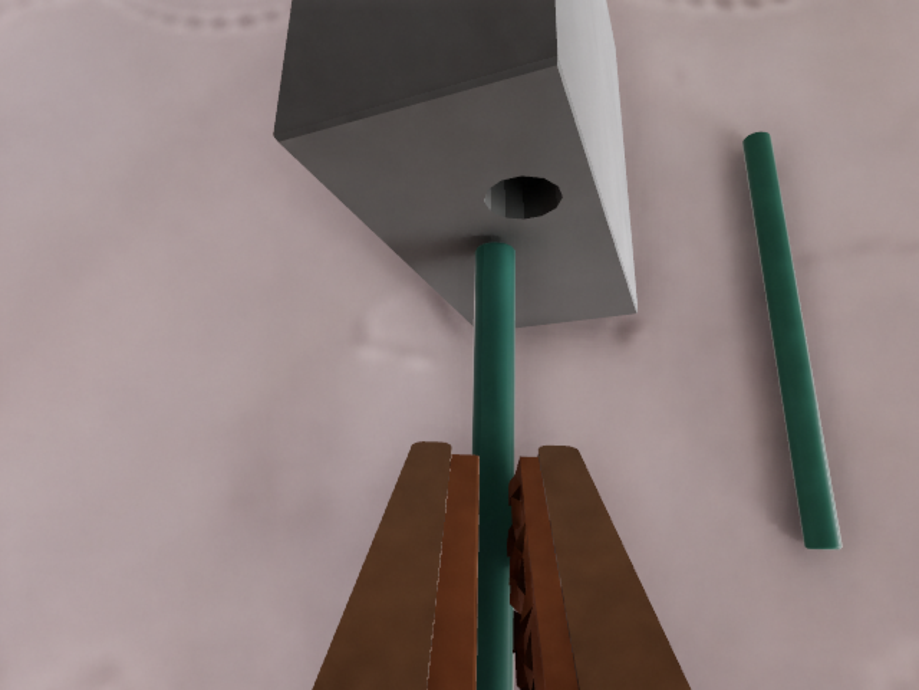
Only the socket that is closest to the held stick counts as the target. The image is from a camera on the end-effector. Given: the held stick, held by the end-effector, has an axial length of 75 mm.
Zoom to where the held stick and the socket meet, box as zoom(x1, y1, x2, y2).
zoom(340, 60, 700, 420)
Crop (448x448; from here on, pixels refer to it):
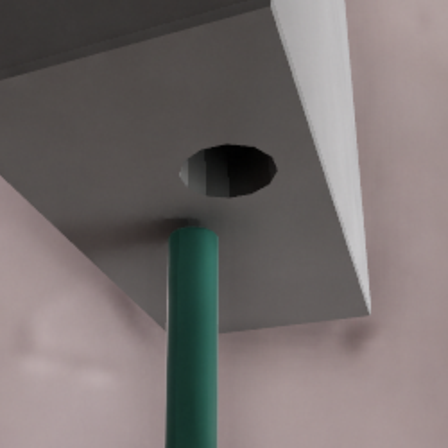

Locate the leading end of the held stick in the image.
[193, 234]

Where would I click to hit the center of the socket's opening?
[228, 172]

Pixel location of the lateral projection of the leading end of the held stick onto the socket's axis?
[228, 183]

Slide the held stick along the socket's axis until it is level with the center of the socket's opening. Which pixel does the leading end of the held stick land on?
[193, 225]

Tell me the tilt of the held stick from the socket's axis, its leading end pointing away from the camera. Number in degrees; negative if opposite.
-6

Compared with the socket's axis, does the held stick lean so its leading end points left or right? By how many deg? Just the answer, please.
right, 1°

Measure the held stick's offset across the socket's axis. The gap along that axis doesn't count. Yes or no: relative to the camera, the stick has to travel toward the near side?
Yes

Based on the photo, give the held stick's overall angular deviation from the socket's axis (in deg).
6°
